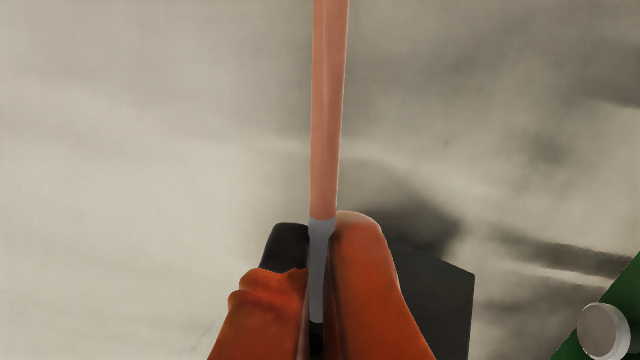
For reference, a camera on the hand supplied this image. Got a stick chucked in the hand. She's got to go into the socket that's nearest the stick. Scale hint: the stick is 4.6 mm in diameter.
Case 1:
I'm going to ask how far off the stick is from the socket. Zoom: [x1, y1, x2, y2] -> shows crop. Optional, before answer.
[230, 170, 420, 360]
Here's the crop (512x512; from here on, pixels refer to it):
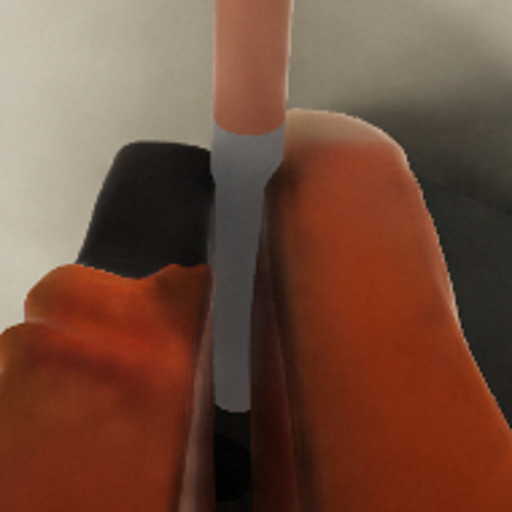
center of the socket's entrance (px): (219, 466)
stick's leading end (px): (236, 397)
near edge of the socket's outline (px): (208, 498)
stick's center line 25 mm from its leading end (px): (248, 117)
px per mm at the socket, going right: 13.1
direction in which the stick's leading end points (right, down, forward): [-0.03, 0.86, 0.51]
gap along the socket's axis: 8.0 mm
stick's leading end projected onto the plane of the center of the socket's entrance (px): (212, 466)

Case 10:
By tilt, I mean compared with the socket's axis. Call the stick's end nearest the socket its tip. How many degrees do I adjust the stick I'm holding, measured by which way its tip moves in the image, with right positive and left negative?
-11.5°
